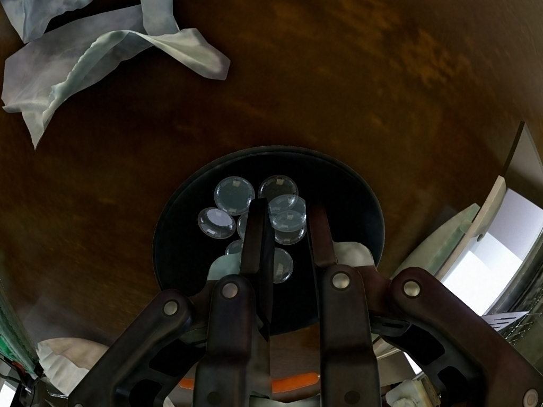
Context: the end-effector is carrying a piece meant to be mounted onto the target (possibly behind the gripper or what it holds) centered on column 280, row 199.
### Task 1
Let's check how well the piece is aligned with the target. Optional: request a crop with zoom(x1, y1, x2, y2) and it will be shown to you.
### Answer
zoom(240, 170, 340, 270)
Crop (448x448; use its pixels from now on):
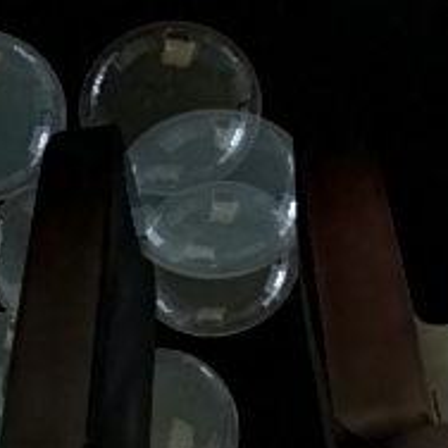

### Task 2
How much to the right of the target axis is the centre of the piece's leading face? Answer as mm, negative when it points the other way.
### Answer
2

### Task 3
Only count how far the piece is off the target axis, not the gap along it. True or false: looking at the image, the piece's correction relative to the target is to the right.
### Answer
False

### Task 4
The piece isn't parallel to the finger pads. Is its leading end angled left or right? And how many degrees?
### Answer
0.0 degrees
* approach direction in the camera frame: [-0.11, -0.42, 0.90]
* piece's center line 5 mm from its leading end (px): (215,207)
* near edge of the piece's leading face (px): (184,102)
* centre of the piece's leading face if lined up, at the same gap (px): (185,151)
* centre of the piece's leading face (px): (214,172)

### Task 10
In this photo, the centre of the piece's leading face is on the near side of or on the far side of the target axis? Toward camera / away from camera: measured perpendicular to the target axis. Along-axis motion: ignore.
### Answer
far side

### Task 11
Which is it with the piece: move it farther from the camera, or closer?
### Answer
Move it closer to the camera, 3 mm.

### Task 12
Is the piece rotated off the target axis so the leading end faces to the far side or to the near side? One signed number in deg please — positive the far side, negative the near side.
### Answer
-12.2

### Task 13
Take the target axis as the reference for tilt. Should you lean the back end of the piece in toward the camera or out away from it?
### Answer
toward

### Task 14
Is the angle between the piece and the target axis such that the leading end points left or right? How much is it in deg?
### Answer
right, 12.2 degrees

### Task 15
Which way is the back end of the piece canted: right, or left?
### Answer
It's canted left.
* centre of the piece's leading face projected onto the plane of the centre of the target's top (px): (206,152)
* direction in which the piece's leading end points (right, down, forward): [0.03, -0.65, 0.76]
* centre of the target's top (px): (178,132)
